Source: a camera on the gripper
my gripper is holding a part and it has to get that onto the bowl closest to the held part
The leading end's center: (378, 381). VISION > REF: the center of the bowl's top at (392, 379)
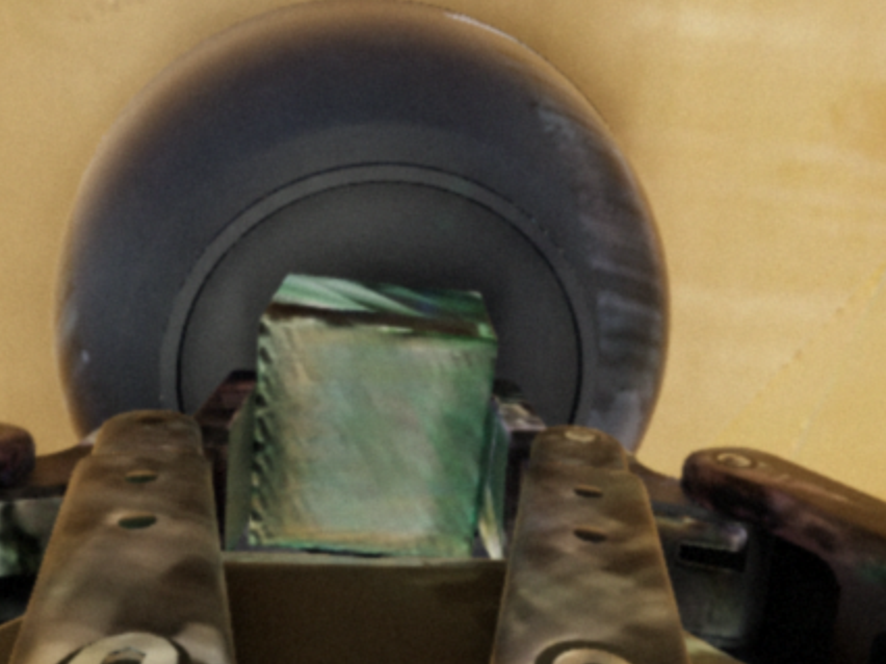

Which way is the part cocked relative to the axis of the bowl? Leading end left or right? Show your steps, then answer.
Leading end at (378, 381)
20 mm back along its center line: (374, 421)
If it were straight, that would be at (384, 419)
The difference has a component of 10.4 px left
At about 5.85 px/mm, that's 10.4 / 5.85 = 1.8 mm
Its tail end leans asin(1.8 / 20) = 5° that way, so its leading end points right
Final answer: Right
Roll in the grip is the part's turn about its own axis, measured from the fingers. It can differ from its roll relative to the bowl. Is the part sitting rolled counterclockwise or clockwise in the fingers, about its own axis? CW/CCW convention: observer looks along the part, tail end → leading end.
Clockwise
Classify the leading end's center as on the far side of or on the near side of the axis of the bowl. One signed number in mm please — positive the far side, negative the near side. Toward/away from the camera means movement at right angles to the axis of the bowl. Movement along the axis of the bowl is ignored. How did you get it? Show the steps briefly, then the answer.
Leading end at (378, 381), bowl at (392, 379)
Gap along the axis ≈ 9.9 mm
Pushed straight on, it lands at (375, 366)
Its miss has a component of 17.1 px to the near side
Scale that way ≈ 4.5 px/mm
Offset = 17.1 / 4.5 = 3.8 mm
Final answer: -3.8
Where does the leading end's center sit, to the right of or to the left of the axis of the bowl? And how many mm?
2.9 mm left
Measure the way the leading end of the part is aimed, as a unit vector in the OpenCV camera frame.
[-0.07, -0.27, 0.96]
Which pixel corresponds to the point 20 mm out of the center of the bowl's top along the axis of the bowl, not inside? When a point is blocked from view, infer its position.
(400, 414)
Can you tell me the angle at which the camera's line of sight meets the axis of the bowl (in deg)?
19
